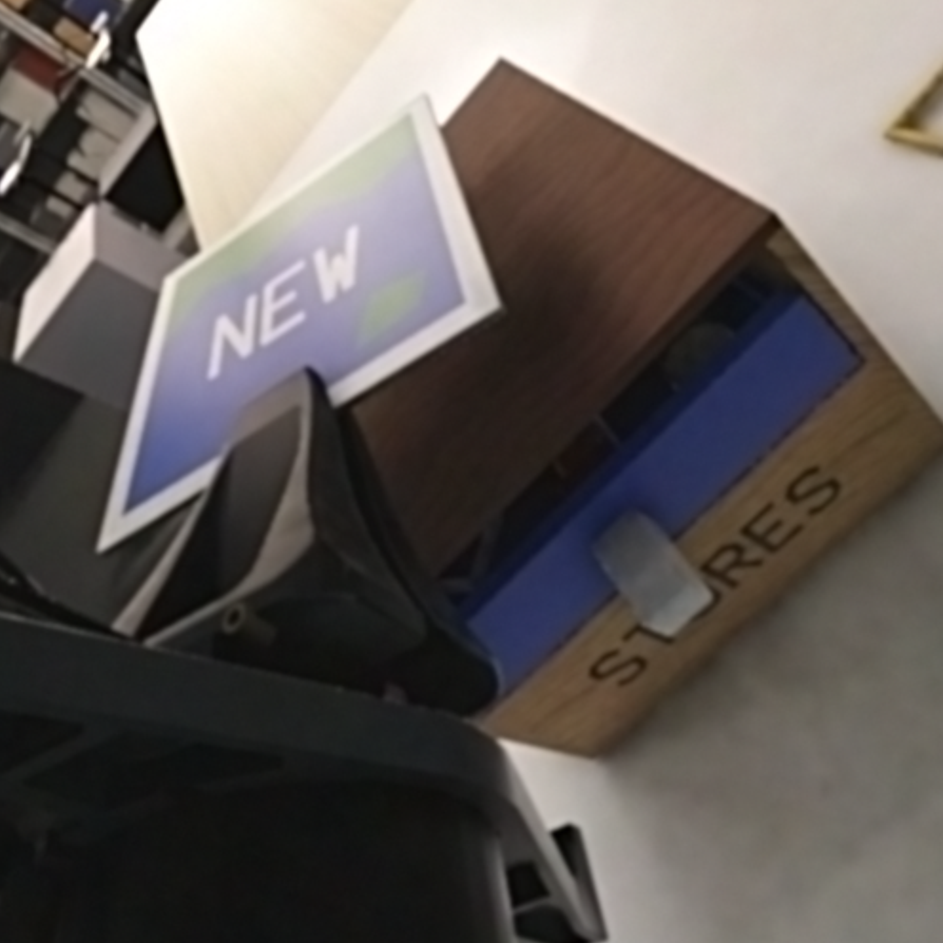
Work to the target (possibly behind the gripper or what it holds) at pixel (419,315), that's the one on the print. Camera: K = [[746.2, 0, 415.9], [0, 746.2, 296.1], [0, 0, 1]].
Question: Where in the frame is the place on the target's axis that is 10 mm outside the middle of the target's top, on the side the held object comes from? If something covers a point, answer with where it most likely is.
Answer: (397, 301)
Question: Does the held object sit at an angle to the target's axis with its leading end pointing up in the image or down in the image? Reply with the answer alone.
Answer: Down
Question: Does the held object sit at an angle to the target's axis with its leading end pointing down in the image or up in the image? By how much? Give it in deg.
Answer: Down, 11°
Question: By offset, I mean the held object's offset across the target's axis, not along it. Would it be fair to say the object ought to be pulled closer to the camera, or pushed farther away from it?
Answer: pushed
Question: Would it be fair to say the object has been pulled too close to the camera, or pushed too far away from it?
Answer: pulled
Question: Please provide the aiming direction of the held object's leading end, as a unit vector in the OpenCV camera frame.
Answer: [0.57, 0.62, 0.55]
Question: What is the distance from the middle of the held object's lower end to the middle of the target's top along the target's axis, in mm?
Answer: 44.7 mm
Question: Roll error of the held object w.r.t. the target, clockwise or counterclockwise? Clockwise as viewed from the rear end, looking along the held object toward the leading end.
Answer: Clockwise
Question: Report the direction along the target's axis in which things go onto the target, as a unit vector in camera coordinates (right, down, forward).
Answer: [0.69, 0.47, 0.55]
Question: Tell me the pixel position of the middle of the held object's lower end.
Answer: (291, 294)
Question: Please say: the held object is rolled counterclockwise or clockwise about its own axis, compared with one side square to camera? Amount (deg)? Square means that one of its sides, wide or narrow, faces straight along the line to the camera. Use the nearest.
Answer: Clockwise, 26°
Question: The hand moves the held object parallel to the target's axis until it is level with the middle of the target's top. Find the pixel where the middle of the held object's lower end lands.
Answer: (401, 360)
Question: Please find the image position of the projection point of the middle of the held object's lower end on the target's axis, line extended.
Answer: (313, 245)
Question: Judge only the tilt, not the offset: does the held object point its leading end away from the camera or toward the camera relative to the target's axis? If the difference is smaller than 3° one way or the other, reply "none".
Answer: none
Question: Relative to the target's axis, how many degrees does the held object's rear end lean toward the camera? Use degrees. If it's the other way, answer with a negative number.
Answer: 1
